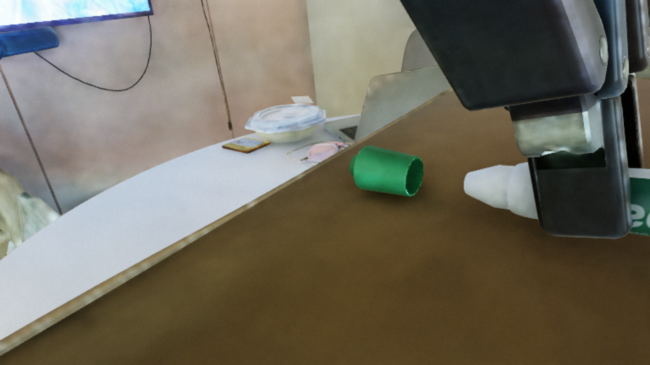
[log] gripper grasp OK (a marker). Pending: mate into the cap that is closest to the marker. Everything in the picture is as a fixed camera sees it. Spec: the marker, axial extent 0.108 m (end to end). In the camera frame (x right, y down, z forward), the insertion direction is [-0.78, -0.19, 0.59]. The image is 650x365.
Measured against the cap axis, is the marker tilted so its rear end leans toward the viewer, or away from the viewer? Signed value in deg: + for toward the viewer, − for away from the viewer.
9

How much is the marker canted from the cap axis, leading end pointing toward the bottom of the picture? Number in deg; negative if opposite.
4

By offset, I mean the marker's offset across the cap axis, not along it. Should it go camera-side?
No.

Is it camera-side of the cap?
Yes.

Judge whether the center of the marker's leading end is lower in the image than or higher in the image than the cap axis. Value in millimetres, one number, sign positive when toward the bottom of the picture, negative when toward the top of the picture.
-1.5

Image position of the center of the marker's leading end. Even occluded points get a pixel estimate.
(469, 183)

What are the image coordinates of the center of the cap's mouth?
(414, 176)

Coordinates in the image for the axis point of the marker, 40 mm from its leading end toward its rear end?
(602, 197)

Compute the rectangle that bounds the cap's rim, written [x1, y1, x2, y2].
[405, 158, 422, 194]

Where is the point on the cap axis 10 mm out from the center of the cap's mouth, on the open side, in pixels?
(438, 181)

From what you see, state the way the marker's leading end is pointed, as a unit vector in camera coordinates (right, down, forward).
[-0.69, -0.10, 0.71]

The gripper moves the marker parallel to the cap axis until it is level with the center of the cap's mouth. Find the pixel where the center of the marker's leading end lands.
(411, 172)
